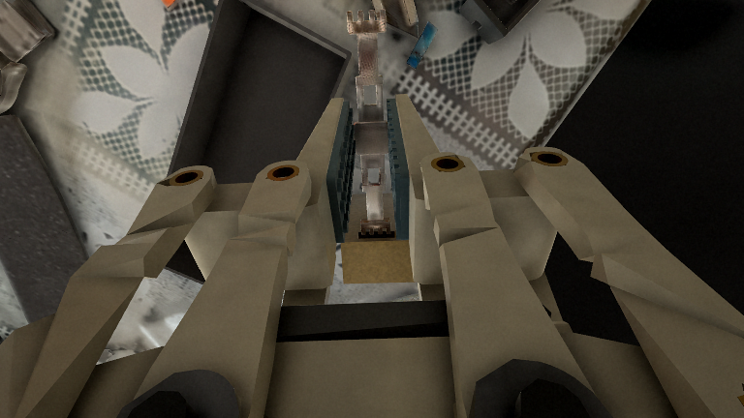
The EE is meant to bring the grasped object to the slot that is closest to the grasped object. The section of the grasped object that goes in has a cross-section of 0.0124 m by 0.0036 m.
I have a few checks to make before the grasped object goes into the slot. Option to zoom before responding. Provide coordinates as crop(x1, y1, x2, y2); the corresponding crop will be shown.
crop(310, 120, 440, 250)
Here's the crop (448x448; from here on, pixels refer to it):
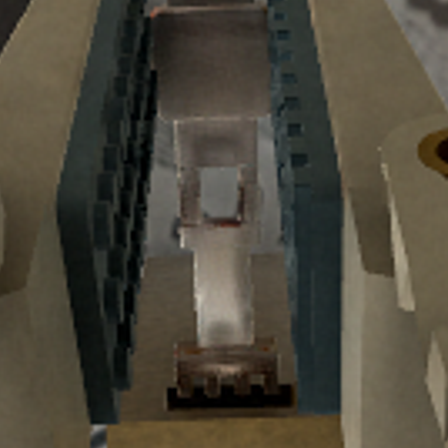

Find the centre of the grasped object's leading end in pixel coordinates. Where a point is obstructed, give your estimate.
(228,390)

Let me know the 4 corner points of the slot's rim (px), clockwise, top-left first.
(165,387), (292,383), (296,406), (162,410)

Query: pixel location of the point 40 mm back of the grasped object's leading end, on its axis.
(213,70)

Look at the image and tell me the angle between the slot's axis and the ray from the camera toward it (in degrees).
67.0°

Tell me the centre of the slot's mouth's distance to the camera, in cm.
14.1 cm

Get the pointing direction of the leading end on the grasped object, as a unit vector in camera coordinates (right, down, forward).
[0.04, 0.90, 0.43]

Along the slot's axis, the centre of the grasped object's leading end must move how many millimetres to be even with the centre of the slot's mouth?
0.9 mm

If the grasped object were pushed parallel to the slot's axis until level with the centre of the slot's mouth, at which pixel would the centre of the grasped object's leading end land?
(228,397)

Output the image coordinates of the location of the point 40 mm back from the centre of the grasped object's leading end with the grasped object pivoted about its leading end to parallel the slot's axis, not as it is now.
(217,62)

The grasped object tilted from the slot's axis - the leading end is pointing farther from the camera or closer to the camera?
Farther

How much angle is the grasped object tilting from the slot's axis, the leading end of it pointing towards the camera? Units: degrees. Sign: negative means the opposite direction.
-7.0

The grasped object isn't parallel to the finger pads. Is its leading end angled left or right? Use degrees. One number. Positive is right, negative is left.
-0.8
